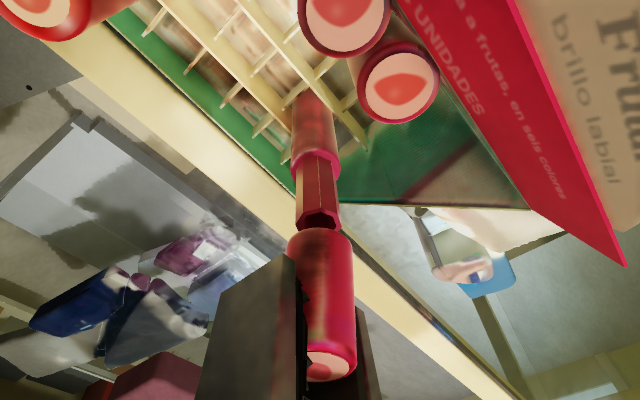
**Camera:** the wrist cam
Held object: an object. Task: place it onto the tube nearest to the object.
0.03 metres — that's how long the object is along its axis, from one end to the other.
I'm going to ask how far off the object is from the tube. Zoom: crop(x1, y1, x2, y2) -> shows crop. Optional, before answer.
crop(180, 140, 440, 400)
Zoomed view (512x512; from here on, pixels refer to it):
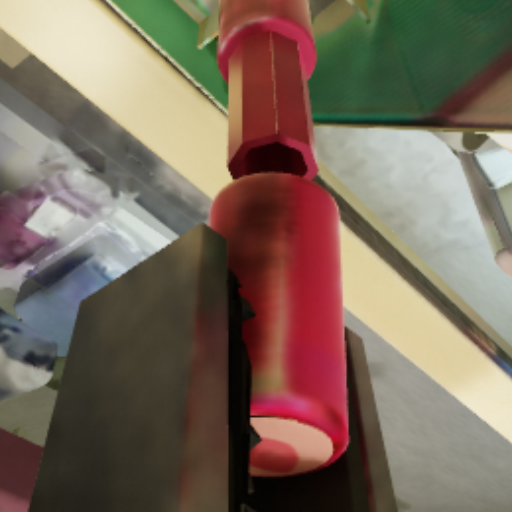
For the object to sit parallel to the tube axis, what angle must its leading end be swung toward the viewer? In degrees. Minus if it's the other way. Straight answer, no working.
-4
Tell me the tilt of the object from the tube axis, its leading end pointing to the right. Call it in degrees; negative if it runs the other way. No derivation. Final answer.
5
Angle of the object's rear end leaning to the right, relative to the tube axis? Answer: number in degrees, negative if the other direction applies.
-5
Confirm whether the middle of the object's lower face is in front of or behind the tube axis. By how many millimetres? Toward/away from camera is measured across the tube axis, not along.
0 mm
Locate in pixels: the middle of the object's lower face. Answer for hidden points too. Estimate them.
(274, 214)
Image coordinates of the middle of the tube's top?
(273, 168)
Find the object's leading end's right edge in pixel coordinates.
(339, 214)
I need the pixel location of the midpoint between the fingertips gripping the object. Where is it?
(226, 327)
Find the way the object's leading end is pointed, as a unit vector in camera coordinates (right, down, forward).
[0.03, -0.68, 0.73]
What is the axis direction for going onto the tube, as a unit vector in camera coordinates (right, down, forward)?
[-0.04, -0.63, 0.78]
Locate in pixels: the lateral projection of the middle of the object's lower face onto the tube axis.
(276, 215)
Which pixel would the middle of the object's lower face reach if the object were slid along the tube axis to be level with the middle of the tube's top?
(271, 168)
